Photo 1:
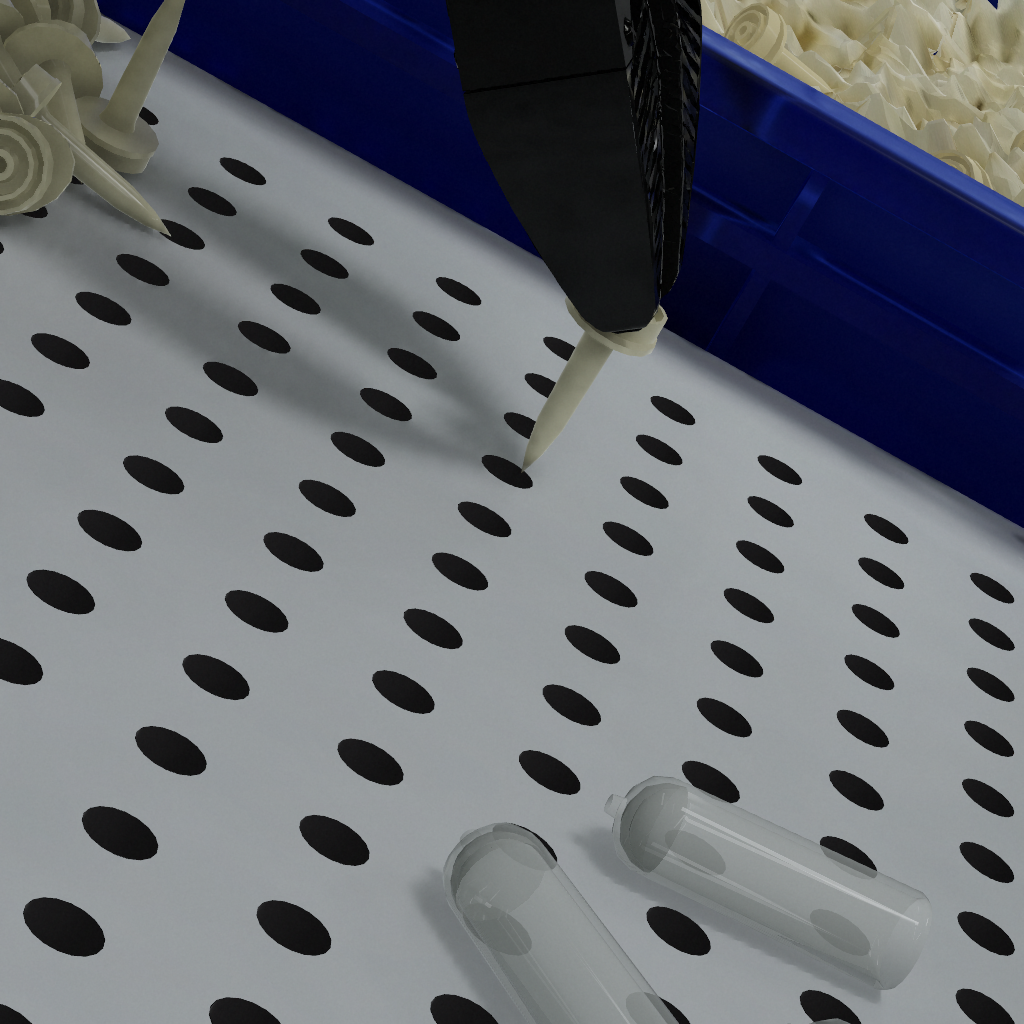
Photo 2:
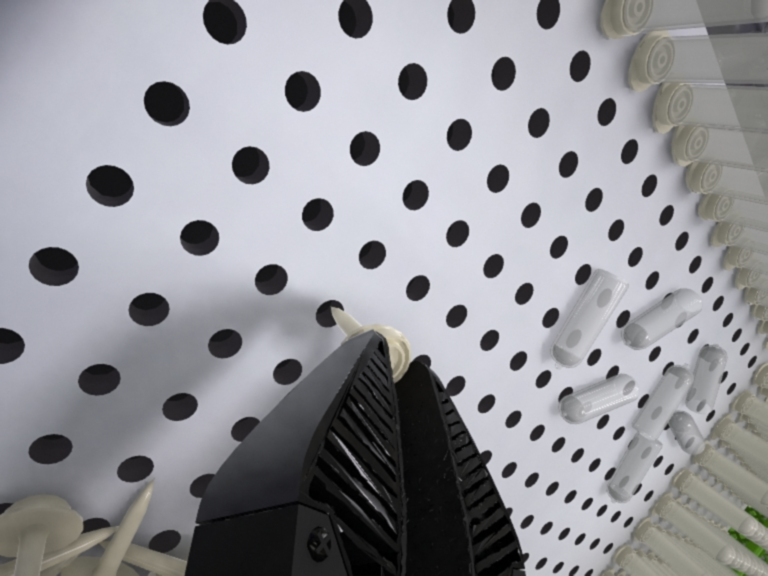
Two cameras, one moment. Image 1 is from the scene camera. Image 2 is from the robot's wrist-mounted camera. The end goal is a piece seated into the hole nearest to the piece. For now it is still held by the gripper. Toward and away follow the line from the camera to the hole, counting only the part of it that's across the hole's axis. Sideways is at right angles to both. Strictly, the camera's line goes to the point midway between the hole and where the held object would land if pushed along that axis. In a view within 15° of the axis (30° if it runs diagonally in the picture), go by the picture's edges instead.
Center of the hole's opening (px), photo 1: (507, 471)
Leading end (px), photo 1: (521, 473)
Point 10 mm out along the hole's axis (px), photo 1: (533, 425)
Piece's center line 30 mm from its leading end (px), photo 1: (602, 334)
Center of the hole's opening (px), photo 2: (329, 313)
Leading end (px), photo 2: (330, 306)
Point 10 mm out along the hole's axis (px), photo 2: (341, 326)
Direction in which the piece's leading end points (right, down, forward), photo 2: [-0.47, -0.37, 0.80]
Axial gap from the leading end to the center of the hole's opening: 0.4 mm
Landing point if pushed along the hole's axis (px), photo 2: (330, 306)
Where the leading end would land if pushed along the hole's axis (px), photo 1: (520, 474)
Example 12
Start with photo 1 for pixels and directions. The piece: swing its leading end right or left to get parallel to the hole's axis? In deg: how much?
Right, 1°
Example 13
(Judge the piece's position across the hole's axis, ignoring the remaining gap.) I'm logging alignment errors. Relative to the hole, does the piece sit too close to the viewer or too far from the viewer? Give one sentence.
It sits too far from the viewer.
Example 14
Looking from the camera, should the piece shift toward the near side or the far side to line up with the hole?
Near side
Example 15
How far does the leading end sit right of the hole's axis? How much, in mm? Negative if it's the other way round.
2.3
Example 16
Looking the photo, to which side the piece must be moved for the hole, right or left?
Left
